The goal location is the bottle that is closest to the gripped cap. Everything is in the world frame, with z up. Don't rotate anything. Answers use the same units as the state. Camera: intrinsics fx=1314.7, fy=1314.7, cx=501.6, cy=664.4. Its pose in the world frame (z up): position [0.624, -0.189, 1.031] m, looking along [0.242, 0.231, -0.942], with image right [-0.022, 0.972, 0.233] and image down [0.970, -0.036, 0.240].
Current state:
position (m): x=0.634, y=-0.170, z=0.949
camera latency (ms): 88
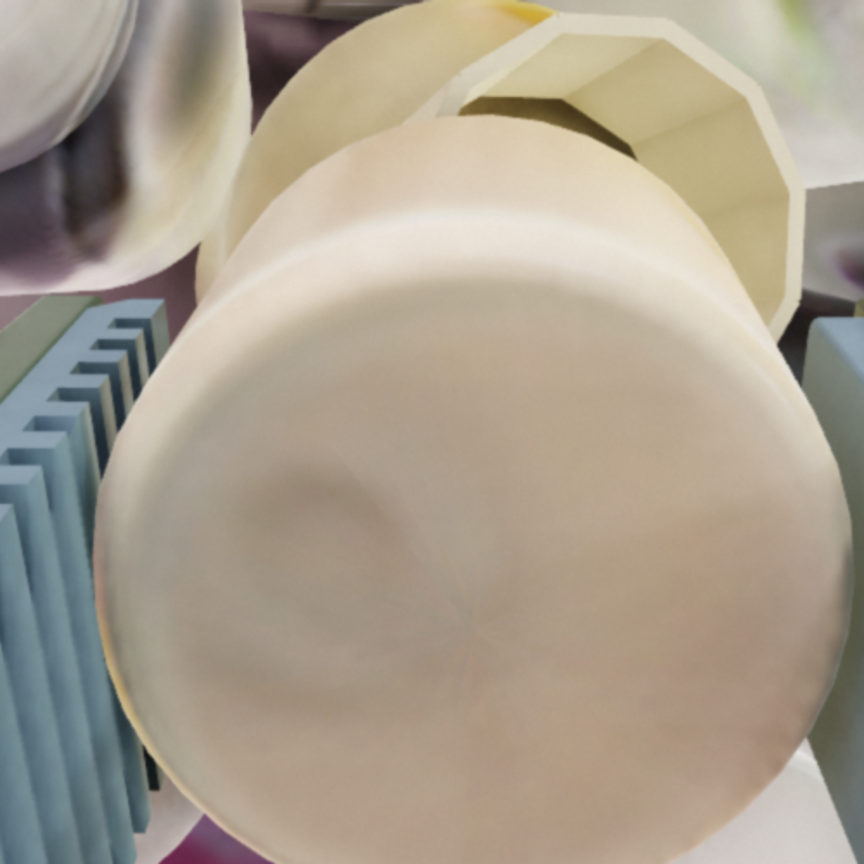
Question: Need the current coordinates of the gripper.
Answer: x=0.634, y=-0.170, z=0.949
